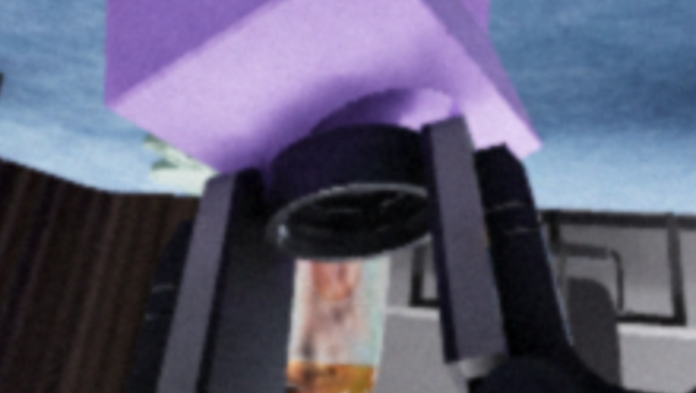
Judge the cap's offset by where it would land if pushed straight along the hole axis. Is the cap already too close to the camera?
Yes
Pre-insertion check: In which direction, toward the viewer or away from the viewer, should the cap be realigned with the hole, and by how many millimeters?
Away from the viewer, 2.8 mm
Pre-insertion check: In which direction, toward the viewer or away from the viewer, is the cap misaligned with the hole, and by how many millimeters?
Toward the viewer, 2.8 mm
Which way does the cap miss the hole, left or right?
left
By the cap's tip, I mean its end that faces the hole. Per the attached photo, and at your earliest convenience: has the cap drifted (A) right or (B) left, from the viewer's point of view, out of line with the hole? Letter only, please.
B
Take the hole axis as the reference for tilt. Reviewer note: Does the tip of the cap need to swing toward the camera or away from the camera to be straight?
The tip needs to swing 5° away from the camera.
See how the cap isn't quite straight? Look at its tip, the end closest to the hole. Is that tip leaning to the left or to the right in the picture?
Right
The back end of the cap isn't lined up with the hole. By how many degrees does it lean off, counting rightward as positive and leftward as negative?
-10°
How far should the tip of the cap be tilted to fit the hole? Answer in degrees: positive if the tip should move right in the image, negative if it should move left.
-10°
